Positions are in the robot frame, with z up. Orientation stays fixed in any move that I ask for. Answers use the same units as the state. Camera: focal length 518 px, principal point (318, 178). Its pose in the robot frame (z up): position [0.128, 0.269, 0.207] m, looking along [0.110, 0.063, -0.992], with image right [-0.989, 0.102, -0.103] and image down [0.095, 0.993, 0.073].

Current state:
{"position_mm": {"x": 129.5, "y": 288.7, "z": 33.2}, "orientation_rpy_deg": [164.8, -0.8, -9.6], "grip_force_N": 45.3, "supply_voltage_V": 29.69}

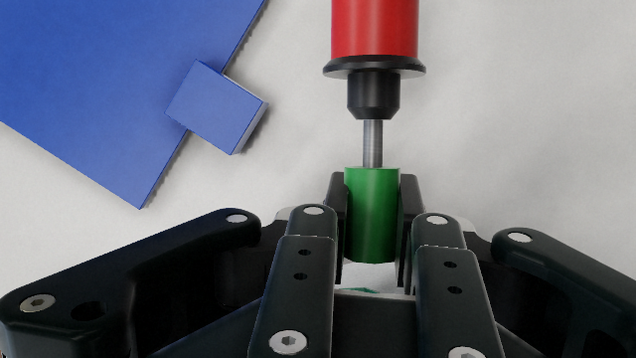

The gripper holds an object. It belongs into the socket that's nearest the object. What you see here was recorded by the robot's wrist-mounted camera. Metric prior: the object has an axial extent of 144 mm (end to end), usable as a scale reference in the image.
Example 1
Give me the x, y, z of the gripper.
{"x": 129.5, "y": 288.7, "z": 33.2}

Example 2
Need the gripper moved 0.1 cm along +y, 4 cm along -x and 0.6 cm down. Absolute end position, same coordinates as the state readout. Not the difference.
{"x": 89.5, "y": 289.7, "z": 27.2}

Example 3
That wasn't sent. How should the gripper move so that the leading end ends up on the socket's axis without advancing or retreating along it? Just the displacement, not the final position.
{"x": 10.5, "y": 0.6, "z": 3.8}
